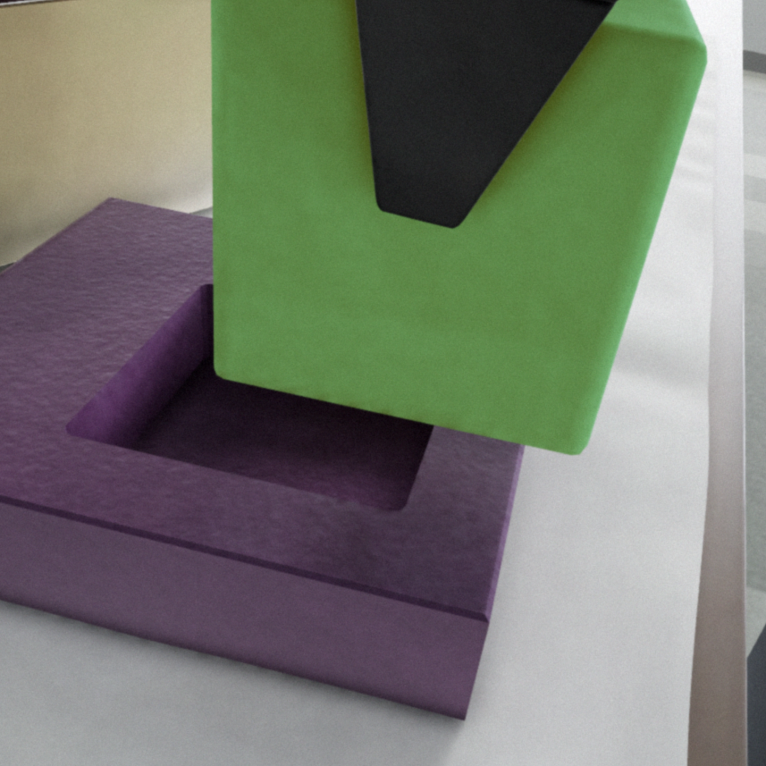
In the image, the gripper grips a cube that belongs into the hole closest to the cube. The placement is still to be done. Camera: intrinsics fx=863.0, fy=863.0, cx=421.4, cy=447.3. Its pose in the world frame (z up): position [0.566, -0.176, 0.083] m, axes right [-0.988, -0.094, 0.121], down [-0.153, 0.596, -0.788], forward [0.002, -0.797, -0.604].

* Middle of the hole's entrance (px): (287, 379)
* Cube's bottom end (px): (427, 332)
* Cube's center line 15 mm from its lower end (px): (439, 257)
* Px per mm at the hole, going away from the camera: 2.8
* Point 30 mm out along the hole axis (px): (292, 236)
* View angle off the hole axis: 56.5 deg
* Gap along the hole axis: 16.4 mm
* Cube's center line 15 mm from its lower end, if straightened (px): (438, 257)
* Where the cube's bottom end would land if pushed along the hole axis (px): (417, 406)
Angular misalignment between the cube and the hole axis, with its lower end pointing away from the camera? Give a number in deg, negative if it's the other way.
-0.8
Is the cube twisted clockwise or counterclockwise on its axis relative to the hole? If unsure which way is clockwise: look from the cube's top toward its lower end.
Counterclockwise
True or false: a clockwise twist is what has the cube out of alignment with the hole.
False
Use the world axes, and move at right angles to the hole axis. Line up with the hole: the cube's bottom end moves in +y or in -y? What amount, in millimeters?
-y, 2.3 mm
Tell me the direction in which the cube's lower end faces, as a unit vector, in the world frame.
[0.01, 0.02, -1.00]
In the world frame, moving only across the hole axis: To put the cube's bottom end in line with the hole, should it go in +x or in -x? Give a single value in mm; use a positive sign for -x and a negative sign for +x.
-26.0
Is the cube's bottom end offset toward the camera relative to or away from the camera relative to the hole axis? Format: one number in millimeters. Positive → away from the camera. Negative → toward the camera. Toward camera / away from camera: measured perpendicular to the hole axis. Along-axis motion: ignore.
-5.2
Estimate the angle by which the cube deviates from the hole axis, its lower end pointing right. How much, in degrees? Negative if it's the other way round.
-0.9
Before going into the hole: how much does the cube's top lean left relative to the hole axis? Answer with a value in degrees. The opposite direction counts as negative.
-0.9
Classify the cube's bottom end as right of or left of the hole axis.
Right
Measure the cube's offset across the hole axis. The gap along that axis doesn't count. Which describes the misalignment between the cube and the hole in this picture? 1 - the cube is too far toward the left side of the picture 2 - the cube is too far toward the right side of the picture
2
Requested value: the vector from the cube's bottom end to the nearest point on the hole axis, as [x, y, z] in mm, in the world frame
[26.0, -2.3, 0.0]
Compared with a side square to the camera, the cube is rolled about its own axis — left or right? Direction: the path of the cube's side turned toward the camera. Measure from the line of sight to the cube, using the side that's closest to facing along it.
Left
